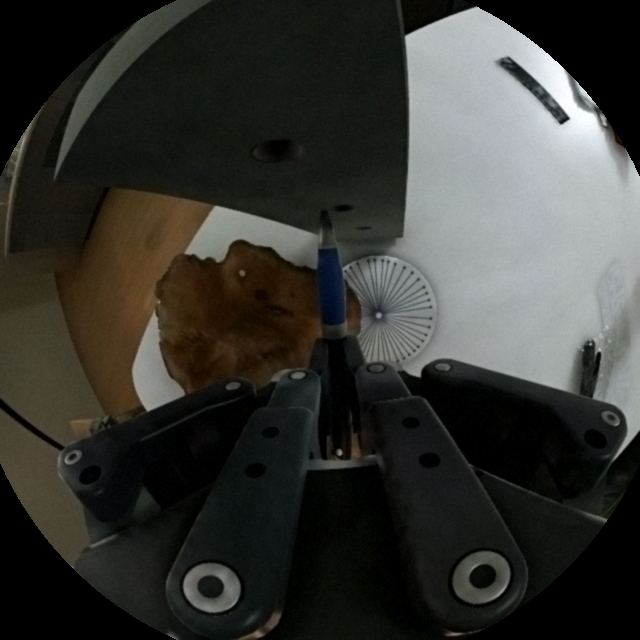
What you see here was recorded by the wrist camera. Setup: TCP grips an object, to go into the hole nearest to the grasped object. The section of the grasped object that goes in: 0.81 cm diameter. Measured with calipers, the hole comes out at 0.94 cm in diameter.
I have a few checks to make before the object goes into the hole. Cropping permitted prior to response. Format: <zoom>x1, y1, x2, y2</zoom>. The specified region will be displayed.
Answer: <zoom>280, 190, 380, 290</zoom>
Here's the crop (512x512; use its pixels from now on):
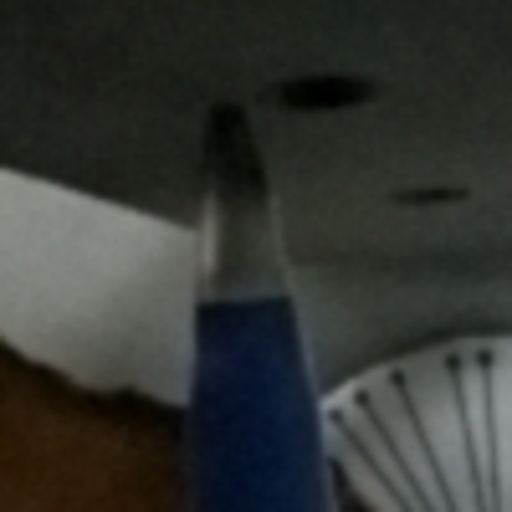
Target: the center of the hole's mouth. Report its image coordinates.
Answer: (323, 93)
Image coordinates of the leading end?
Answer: (226, 105)
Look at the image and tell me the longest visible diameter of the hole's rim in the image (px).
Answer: 120
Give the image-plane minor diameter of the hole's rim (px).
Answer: 29
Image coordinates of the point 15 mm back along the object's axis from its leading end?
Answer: (244, 298)
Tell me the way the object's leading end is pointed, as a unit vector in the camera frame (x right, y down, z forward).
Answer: [-0.09, -0.94, -0.32]
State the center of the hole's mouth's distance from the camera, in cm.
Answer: 10.0 cm
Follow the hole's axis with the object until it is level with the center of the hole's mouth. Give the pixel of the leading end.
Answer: (225, 88)
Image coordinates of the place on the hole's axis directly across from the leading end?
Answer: (325, 110)
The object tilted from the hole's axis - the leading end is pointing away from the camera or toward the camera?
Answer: Toward
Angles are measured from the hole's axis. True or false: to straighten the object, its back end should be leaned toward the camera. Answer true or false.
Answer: true
